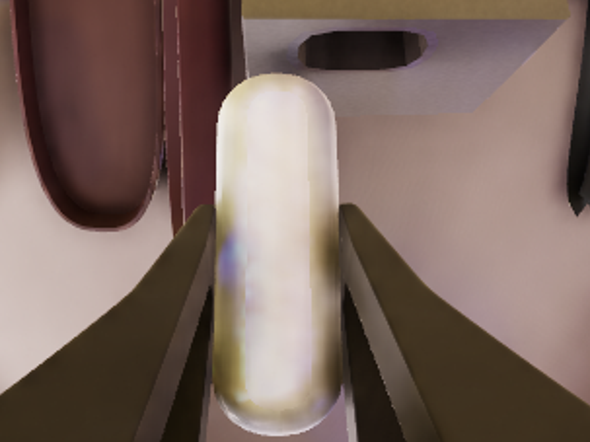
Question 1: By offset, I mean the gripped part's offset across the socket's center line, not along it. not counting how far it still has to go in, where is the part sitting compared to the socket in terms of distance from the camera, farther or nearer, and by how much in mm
farther, 5.5 mm

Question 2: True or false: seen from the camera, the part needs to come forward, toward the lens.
True

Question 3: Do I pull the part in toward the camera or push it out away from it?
Pull it in toward the camera, 5.5 mm.

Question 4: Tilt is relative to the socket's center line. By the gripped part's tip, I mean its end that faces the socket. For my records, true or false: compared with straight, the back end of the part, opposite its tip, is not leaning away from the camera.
True

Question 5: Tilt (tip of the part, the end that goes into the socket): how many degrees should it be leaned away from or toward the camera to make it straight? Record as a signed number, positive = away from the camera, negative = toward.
-2°

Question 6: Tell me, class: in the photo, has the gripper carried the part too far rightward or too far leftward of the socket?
It has carried it too far leftward.

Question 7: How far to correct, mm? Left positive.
-17.6 mm
